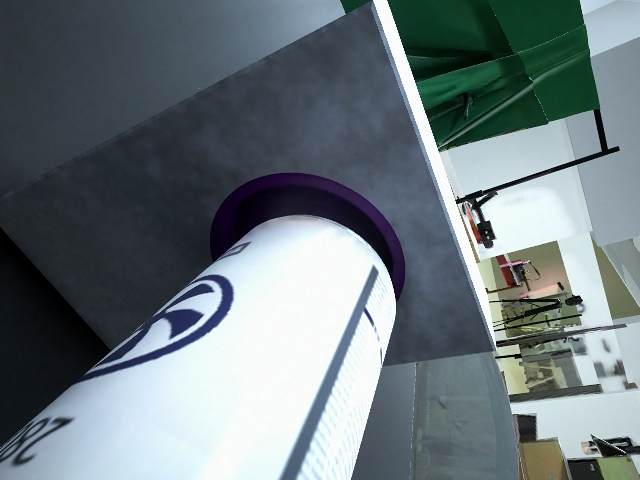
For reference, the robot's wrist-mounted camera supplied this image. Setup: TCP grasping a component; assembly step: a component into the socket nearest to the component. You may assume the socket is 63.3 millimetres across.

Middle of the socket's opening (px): (303, 265)
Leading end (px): (312, 290)
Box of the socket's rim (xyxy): [220, 184, 392, 331]
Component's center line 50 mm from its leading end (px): (246, 395)
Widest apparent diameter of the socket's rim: 179 px
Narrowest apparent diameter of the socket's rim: 140 px
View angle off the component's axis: 38°
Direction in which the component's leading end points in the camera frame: [0.31, -0.42, 0.85]
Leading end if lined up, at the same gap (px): (299, 274)
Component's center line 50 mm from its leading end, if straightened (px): (265, 414)
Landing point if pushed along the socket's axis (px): (315, 281)

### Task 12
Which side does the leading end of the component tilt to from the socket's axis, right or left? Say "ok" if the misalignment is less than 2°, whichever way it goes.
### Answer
Right

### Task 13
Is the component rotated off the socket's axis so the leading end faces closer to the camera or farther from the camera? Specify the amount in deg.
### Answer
Farther, 4°

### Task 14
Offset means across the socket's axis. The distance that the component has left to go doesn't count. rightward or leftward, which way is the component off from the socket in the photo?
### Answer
rightward

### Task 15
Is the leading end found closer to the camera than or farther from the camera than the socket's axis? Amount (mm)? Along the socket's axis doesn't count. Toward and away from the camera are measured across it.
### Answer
Farther, 5 mm
